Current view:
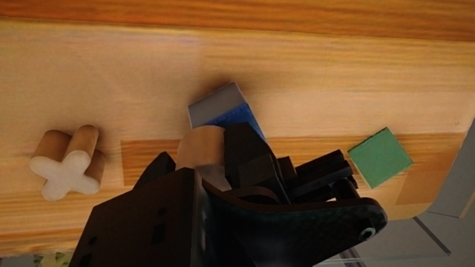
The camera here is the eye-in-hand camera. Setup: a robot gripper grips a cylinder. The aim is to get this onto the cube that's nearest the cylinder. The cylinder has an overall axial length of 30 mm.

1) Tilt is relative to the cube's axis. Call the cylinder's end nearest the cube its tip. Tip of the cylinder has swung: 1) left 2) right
2
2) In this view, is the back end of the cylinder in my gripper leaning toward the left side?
Yes
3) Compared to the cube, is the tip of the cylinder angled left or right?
Right.
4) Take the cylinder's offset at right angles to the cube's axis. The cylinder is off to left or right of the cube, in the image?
Left
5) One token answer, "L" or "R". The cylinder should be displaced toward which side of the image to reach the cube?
R
